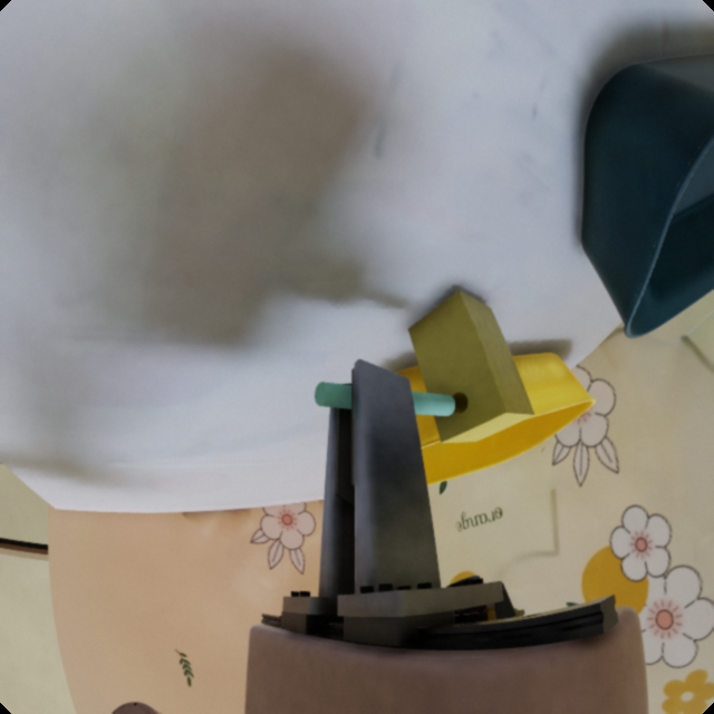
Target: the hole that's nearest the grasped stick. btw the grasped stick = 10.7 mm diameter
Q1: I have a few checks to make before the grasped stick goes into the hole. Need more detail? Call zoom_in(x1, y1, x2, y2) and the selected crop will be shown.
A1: zoom_in(390, 320, 510, 440)
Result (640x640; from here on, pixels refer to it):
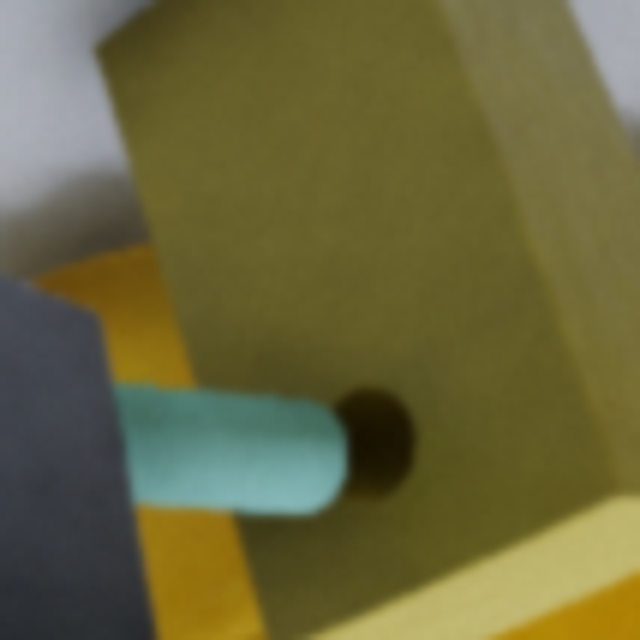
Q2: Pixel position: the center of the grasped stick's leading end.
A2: (305, 457)
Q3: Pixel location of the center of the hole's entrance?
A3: (366, 444)
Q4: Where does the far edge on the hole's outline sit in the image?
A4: (319, 440)
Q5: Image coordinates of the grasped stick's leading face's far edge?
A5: (263, 452)
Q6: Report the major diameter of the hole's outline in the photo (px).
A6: 117 px
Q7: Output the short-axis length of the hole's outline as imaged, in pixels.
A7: 95 px
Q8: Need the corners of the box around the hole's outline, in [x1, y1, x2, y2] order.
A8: [319, 386, 415, 503]
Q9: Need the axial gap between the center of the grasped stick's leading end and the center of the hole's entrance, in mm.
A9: 7.1 mm
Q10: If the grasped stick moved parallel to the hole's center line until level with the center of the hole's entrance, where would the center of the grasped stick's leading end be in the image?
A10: (348, 461)
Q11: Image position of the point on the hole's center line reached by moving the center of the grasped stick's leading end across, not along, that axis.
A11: (324, 440)
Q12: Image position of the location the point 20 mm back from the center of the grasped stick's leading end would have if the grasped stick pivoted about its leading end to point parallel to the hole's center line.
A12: (171, 444)
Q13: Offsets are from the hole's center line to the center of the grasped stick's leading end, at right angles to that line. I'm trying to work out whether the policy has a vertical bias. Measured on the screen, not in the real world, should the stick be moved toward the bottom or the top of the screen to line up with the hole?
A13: Top
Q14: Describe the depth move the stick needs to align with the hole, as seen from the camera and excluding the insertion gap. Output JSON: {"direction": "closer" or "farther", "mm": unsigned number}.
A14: {"direction": "closer", "mm": 2.0}
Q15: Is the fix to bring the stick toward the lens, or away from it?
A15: Toward the lens, 2.0 mm.
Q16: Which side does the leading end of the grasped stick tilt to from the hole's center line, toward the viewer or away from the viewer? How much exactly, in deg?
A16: Toward, 4 degrees
